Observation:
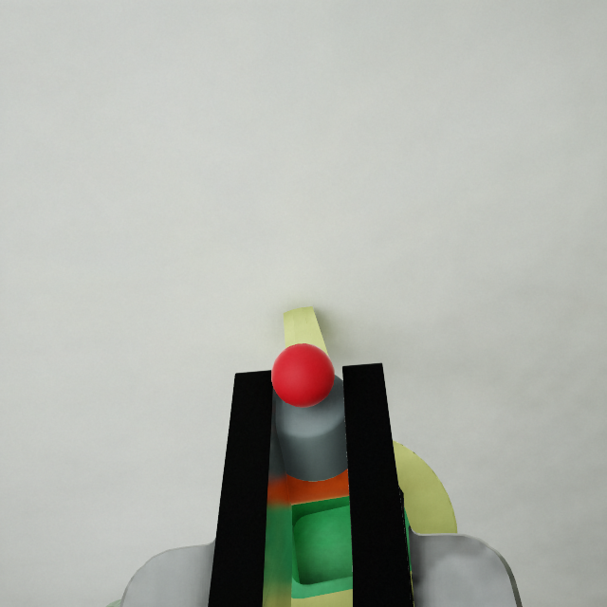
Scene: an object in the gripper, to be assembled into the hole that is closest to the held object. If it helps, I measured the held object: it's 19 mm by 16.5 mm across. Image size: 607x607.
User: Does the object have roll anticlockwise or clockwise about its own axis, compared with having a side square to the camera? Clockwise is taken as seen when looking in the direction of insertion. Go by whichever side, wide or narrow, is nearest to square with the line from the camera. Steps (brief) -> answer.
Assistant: Across its leading end, its midline runs from (273, 473) to (368, 458)
Square to the camera, that would run from (273, 475) to (367, 456)
So it's rolled about 3° clockwise
Answer: Clockwise
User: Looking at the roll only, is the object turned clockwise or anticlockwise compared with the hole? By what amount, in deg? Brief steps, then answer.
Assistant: Across its leading end, its midline runs from (273, 473) to (368, 458)
Matched to the hole, that would run from (273, 475) to (368, 456)
So it's rolled about 2° clockwise
Answer: Clockwise, 2°
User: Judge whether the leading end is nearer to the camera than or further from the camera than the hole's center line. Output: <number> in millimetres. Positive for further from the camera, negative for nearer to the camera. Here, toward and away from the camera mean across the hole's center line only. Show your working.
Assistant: Leading end at (320, 465), hole at (339, 525)
Gap along the axis ≈ 23.9 mm
Pushed straight in, it lands at (338, 524)
Its miss has a component of 1.7 px further from the camera
Scale that way ≈ 4.47 px/mm
Offset = 1.7 / 4.47 = 0.4 mm
Answer: 0.4
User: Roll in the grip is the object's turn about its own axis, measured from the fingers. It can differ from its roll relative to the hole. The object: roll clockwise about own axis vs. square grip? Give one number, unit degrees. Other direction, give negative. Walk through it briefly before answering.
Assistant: Across its leading end, its midline runs from (273, 473) to (368, 458)
Square in the fingers, that would run from (273, 469) to (369, 462)
So it's rolled about 6° anticlockwise
Answer: -6
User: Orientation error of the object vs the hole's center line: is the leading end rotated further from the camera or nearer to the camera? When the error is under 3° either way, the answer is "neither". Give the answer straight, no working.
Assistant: neither
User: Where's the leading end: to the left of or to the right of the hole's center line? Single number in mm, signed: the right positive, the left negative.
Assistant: 0.0
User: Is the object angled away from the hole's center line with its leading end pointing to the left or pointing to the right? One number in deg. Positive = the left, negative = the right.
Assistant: 3
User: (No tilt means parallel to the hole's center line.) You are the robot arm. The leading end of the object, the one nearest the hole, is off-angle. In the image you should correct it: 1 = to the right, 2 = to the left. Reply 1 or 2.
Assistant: 1
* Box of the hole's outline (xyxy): [280, 469, 407, 589]
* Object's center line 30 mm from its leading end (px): (299, 356)
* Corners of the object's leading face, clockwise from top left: (271, 439), (361, 424), (376, 495), (275, 511)
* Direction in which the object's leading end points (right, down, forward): [0.13, 0.75, 0.65]
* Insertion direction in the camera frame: [0.19, 0.73, 0.66]
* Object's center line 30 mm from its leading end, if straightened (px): (288, 360)
